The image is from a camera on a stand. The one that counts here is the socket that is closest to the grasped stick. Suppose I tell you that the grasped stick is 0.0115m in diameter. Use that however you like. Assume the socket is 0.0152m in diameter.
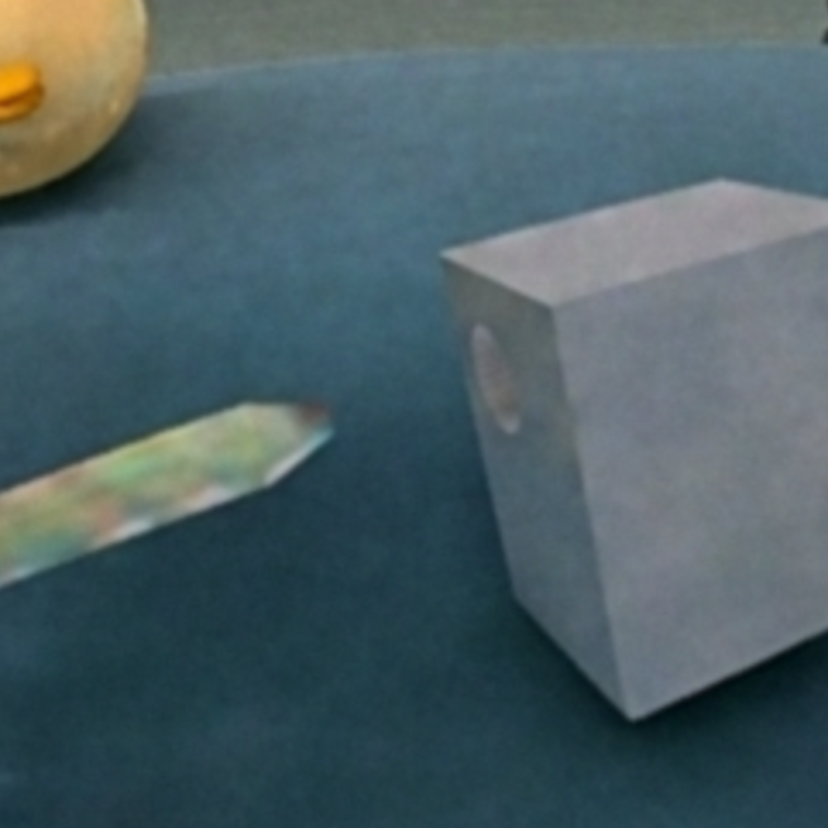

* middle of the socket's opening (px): (494, 379)
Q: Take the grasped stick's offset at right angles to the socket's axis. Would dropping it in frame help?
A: Yes
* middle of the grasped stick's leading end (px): (330, 418)
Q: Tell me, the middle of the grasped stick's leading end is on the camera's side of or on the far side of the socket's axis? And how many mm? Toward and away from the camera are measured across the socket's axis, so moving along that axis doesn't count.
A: far side, 10.9 mm
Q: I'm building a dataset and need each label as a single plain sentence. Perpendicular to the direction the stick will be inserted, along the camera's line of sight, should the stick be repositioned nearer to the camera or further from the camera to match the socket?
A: It should be repositioned nearer to the camera.
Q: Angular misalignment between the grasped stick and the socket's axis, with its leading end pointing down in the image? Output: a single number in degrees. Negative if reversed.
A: -1
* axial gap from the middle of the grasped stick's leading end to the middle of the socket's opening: 21.1 mm
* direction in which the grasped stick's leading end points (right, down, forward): [0.87, -0.33, 0.36]
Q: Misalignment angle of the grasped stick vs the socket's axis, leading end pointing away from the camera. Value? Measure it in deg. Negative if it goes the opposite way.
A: -1
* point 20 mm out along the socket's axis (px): (353, 425)
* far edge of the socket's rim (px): (479, 384)
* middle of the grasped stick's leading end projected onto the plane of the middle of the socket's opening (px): (469, 373)
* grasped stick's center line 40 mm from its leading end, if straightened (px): (57, 511)
